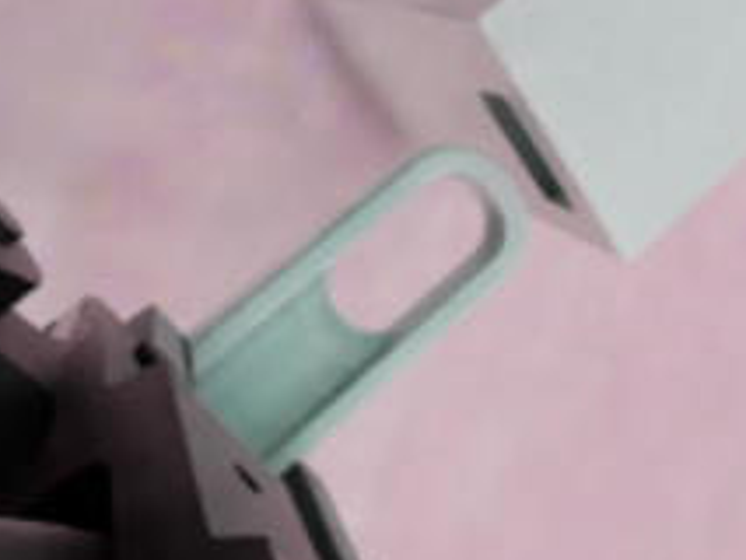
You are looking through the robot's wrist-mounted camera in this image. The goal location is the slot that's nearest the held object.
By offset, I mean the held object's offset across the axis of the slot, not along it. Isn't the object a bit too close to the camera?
Yes
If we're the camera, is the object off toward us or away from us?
toward us
